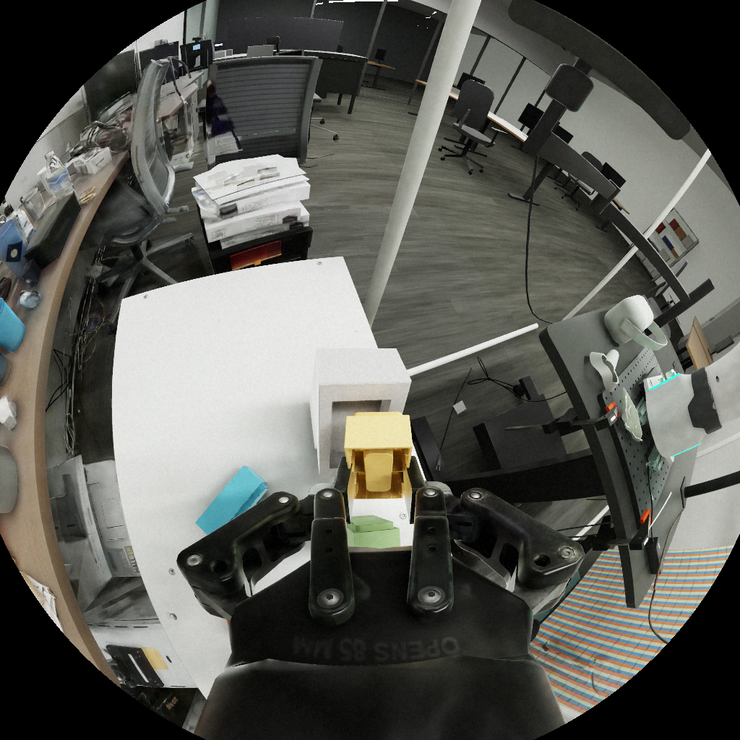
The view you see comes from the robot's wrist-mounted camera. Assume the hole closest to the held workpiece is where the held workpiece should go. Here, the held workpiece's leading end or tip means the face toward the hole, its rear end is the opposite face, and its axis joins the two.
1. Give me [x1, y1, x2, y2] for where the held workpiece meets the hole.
[310, 350, 480, 520]
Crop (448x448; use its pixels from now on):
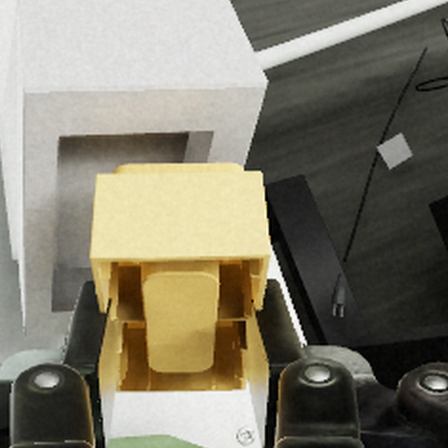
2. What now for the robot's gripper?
Swing the held workpiece's rear end 11° to the right and 2° nearer to the camera, pivoting on its leading end. Turn it 9° clockwise, as seen from its rear end. Move the held workpiece 11.9 mm to the left. Then guide it straight in.
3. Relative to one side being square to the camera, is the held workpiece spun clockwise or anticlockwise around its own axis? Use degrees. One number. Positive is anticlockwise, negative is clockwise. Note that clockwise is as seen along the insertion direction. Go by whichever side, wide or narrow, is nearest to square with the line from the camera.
0
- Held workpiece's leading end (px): [179, 244]
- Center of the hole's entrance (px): [123, 233]
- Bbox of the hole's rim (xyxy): [51, 130, 214, 312]
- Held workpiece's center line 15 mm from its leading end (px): [180, 301]
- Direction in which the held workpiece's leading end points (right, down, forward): [0.00, -0.66, 0.75]
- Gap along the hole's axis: 6.2 mm
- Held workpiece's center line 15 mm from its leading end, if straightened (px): [193, 297]
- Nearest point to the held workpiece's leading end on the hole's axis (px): [127, 254]
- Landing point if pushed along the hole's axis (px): [173, 223]
